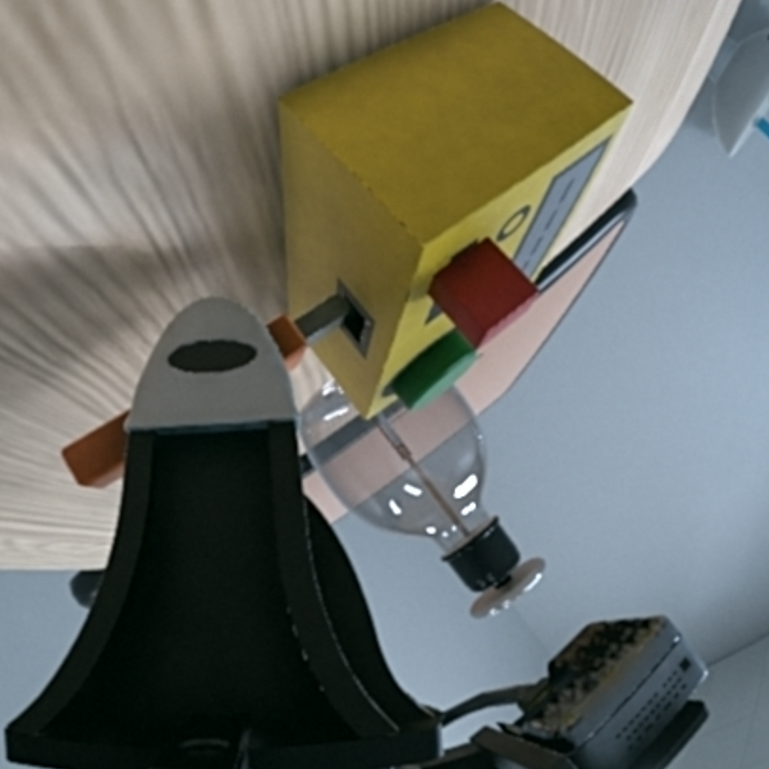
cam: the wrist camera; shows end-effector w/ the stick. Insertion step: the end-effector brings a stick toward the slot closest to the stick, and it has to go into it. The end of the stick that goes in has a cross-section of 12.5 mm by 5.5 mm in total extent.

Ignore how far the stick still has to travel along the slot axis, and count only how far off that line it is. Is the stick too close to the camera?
Yes.
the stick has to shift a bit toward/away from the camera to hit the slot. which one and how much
away, 8.2 mm
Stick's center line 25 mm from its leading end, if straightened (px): [252, 362]
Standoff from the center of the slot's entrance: 3.3 mm
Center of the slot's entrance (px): [352, 320]
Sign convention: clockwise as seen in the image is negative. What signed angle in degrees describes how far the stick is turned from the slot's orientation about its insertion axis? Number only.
-11
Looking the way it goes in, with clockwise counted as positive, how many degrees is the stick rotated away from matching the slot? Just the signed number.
+11
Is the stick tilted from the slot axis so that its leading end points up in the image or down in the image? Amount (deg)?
Up, 1°
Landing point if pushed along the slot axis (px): [352, 300]
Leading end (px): [341, 307]
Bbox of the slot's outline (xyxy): [342, 296, 364, 343]
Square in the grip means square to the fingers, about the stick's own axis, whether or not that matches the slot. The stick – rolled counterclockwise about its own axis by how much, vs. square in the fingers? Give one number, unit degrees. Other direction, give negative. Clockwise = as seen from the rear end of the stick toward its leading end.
-10
